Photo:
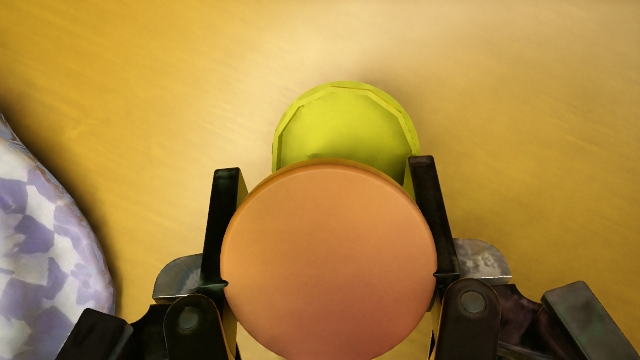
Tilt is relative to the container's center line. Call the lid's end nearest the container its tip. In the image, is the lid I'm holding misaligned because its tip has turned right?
No
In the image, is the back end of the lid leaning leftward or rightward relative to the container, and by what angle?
Rightward, 5°
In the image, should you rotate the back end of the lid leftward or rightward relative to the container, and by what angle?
Leftward, 5°
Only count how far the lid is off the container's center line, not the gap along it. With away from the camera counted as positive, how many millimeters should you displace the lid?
-17 mm
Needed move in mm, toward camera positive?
17 mm
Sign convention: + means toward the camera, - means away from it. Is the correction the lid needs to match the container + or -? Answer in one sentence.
The correction is +.
